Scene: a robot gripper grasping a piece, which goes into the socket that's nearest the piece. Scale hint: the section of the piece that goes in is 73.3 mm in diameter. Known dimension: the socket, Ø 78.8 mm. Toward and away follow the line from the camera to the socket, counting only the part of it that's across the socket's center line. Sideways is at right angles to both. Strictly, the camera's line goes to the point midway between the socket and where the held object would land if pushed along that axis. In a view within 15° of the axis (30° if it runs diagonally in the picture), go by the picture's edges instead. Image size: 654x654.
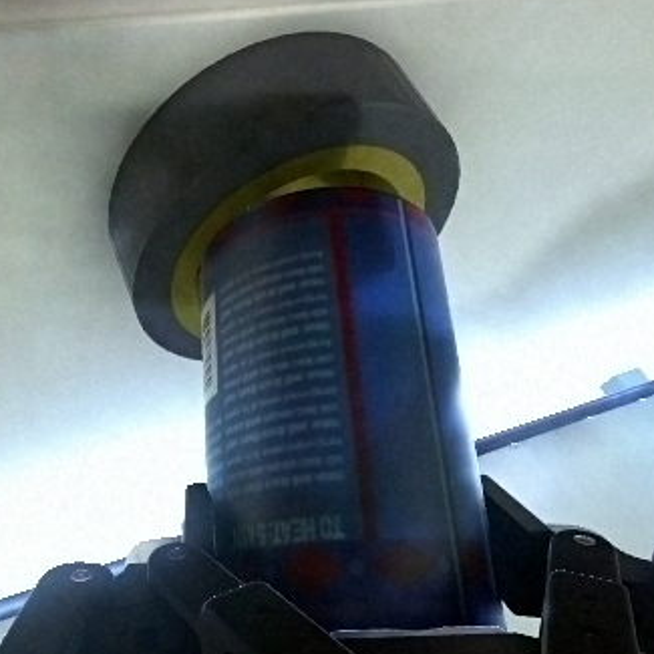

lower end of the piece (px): (315, 265)
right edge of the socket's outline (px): (402, 203)
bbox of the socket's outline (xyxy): [193, 169, 402, 333]
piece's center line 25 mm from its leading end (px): (322, 336)
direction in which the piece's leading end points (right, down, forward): [-0.04, -0.95, 0.31]
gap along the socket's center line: 14.6 mm
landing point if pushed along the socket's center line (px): (297, 231)
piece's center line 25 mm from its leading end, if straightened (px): (349, 328)
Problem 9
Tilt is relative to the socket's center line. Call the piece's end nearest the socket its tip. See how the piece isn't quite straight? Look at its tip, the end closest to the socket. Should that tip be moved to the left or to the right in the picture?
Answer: Left
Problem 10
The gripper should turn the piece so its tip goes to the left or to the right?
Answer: So the tip goes to the left.
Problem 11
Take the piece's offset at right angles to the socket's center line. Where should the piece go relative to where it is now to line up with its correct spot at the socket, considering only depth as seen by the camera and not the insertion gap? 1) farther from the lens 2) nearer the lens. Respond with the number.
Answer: 1
